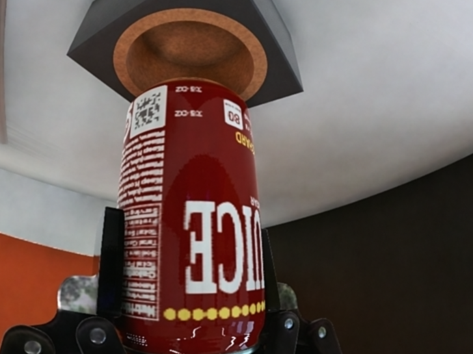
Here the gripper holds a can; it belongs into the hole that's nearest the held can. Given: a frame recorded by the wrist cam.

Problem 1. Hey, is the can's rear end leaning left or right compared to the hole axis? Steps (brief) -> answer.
Leading end at (188, 108)
50 mm back along its center line: (188, 212)
If it were straight, that would be at (180, 211)
The difference has a component of 8.1 px right
At about 2.49 px/mm, that's 8.1 / 2.49 = 3.3 mm
Its rear end leans asin(3.3 / 50) = 4° that way, so its leading end points left
So: right
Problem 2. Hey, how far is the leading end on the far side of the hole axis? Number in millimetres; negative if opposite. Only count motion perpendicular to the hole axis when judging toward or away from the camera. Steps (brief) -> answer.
Leading end at (188, 108), hole at (189, 71)
Gap along the axis ≈ 8.4 mm
Pushed straight in, it lands at (189, 95)
Its miss has a component of 23.4 px to the far side
Scale that way ≈ 1.35 px/mm
Offset = 23.4 / 1.35 = 17.3 mm
So: 17.3
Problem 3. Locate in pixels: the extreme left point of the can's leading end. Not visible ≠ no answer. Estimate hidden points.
(137, 107)
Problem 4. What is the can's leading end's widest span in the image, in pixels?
103 px
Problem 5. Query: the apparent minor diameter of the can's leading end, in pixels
58 px
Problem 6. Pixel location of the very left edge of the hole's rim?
(126, 67)
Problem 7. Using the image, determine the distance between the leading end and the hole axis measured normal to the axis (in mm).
17.4 mm
